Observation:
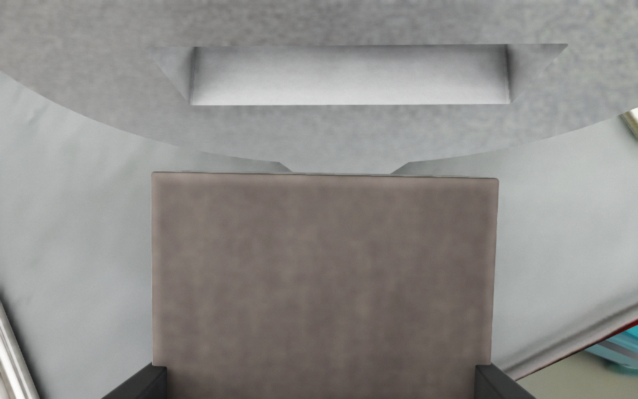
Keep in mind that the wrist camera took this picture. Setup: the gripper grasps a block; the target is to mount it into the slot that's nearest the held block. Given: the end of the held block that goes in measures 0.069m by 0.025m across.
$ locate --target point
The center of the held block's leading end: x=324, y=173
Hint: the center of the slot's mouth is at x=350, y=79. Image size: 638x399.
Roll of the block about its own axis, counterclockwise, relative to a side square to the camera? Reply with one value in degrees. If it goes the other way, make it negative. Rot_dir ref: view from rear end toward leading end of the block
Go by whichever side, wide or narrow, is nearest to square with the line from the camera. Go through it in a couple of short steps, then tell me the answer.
Across its leading end, its midline runs from x=171, y=170 to x=480, y=176
Square to the camera, that would run from x=170, y=170 to x=479, y=176
So it's rolled about 1° counterclockwise
Answer: 1
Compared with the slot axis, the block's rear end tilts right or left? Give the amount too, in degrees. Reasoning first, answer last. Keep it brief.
Leading end at x=324, y=173
30 mm back along its center line: x=321, y=305
If it were straight, that would be at x=323, y=311
The difference has a component of 2.6 px left
At about 4.54 px/mm, that's 2.6 / 4.54 = 0.6 mm
Its rear end leans asin(0.6 / 30) = 1° that way, so its leading end points right
Answer: Left, 1 degree
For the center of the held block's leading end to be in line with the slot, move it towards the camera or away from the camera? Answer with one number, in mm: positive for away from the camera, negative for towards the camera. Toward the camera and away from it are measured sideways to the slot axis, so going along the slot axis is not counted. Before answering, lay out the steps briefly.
Leading end at x=324, y=173, slot at x=350, y=79
Gap along the axis ≈ 14.3 mm
Pushed straight in, it lands at x=324, y=112
Its miss has a component of 33.2 px away from the camera
Scale that way ≈ 1.88 px/mm
Offset = 33.2 / 1.88 = 17.7 mm
Answer: -17.7
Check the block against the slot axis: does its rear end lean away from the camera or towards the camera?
Away
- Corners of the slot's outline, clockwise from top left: x=143, y=47, x=570, y=43, x=510, y=104, x=190, y=105
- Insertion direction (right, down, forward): [0.01, -0.98, 0.18]
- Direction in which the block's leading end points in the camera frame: [0.02, -1.00, -0.07]
